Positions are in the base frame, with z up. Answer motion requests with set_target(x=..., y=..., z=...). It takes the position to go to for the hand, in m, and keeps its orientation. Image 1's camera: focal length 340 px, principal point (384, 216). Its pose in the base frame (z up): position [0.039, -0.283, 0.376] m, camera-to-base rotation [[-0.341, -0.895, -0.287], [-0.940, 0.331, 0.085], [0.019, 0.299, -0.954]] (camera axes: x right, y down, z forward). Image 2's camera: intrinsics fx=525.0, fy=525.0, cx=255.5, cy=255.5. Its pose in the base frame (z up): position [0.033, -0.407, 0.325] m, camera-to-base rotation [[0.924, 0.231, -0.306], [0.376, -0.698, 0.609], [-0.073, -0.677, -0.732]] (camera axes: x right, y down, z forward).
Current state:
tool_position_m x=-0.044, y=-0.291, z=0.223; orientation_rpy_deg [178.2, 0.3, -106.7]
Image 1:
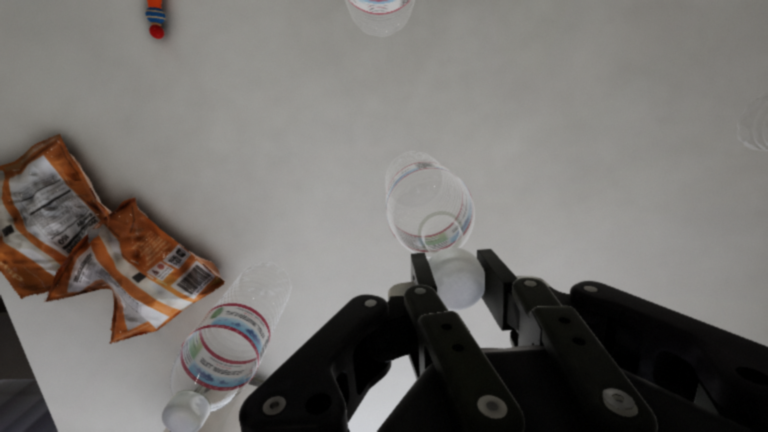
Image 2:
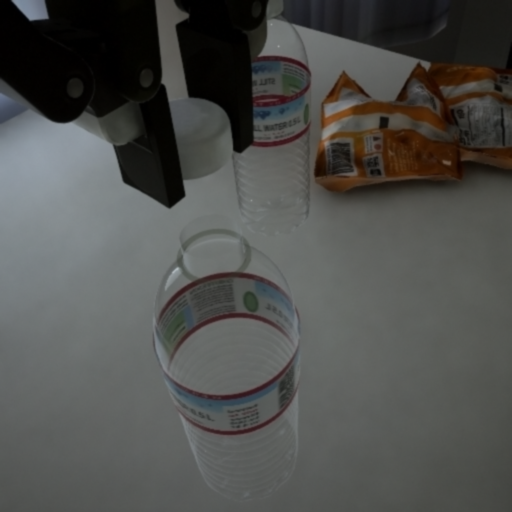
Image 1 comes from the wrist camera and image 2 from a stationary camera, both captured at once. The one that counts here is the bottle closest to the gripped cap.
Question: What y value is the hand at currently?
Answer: -0.291 m
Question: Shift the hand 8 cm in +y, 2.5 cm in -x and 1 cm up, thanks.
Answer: set_target(x=-0.069, y=-0.211, z=0.233)
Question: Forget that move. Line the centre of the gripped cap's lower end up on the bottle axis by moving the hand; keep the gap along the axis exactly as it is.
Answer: set_target(x=-0.040, y=-0.295, z=0.223)
